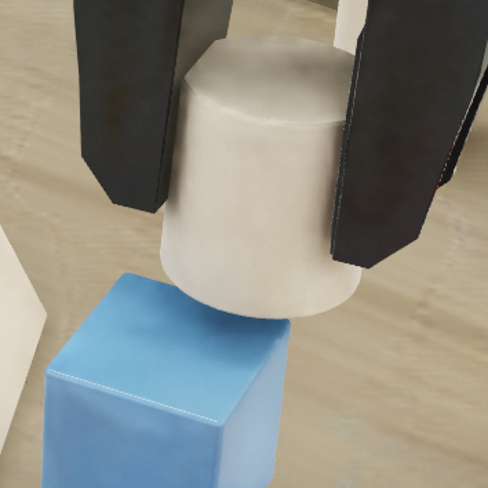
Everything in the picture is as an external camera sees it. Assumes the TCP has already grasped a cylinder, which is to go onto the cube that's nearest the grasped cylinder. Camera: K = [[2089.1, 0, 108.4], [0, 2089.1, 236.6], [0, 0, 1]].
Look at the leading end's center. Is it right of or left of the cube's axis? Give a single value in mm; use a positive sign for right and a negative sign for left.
11.7
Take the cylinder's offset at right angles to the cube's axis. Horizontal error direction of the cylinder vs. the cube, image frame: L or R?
R
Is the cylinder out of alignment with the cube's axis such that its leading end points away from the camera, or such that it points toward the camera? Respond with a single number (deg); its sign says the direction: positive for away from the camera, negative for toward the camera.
-3.6
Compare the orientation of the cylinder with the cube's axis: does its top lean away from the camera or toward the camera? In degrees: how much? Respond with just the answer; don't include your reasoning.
3.6° away
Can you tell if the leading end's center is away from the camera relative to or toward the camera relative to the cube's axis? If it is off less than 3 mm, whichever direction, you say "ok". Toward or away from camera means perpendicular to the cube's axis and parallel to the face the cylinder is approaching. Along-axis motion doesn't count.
Away
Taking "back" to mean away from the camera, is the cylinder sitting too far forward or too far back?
too far back
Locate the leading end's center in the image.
x=259, y=268
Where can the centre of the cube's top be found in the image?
x=170, y=343
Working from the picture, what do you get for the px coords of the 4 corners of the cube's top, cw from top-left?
x=123, y=268, x=294, y=317, x=222, y=426, x=40, y=369
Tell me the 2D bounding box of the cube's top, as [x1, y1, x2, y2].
[40, 268, 294, 426]
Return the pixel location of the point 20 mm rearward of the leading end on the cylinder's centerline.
x=275, y=145
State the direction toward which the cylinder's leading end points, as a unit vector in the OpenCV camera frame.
[-0.07, 0.87, 0.49]
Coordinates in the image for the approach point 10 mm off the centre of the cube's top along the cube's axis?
x=175, y=285
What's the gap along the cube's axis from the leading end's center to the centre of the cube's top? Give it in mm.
7.1 mm
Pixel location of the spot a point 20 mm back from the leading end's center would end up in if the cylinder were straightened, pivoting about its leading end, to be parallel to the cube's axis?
x=271, y=149
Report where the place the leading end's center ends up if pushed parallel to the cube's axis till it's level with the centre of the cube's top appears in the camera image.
x=255, y=308
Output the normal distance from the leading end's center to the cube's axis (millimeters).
15.9
